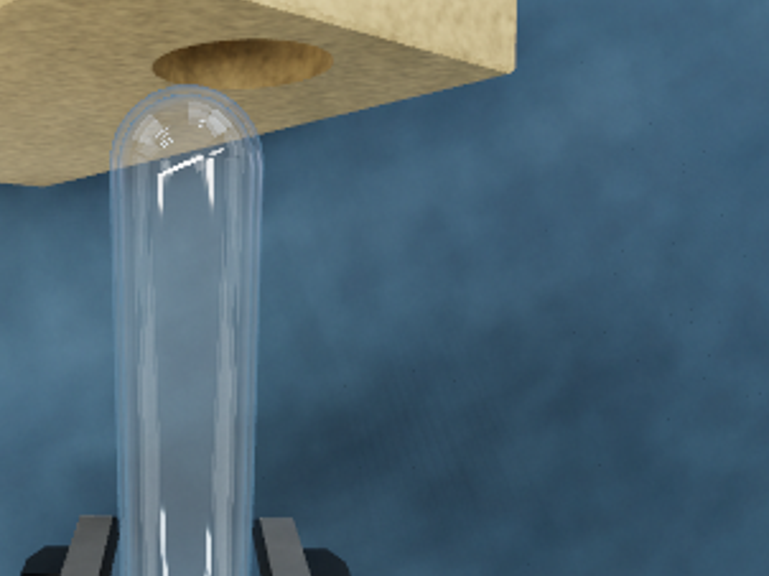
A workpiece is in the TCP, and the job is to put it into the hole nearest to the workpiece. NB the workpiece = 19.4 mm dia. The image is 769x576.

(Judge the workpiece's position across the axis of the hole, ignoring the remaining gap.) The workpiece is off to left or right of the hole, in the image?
Left

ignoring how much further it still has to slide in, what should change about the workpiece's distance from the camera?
make it closer

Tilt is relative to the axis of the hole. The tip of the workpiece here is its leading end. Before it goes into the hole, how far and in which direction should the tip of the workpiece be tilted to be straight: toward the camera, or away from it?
16° away from the camera
